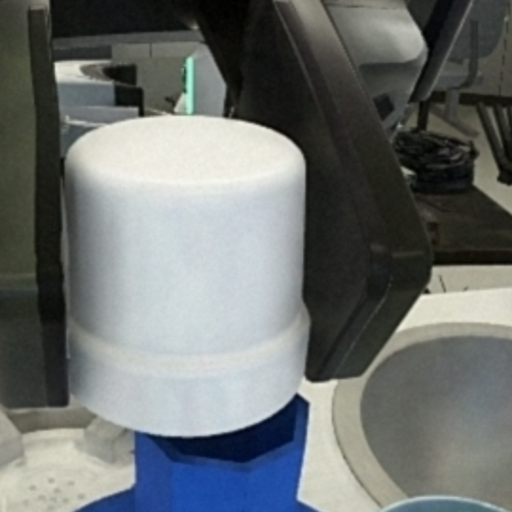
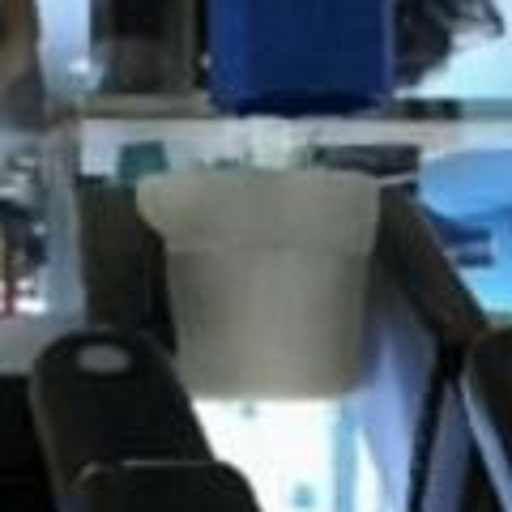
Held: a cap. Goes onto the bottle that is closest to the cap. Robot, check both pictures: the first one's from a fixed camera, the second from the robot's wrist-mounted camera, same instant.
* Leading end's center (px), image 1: (182,358)
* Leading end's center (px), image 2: (257,179)
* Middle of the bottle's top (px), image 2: (303,105)
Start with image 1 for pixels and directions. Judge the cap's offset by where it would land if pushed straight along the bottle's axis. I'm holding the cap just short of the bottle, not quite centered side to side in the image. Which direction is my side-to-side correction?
Rightward.
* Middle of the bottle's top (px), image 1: (224,411)
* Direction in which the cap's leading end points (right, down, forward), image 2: [0.03, -0.98, 0.20]
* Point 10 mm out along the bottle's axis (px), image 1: (229,335)
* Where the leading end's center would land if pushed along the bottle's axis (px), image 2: (256,105)
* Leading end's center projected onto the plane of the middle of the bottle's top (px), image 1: (180,418)
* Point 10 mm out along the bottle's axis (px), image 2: (304,199)
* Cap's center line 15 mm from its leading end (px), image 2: (255,322)
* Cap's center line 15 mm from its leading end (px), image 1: (184,225)
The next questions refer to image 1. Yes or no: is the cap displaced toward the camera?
Yes
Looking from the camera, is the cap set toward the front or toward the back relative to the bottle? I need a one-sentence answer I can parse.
It is set toward the front.
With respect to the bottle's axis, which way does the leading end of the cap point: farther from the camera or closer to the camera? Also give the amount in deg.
1° farther
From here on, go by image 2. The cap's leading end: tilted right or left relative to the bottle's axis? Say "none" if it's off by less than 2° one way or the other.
none
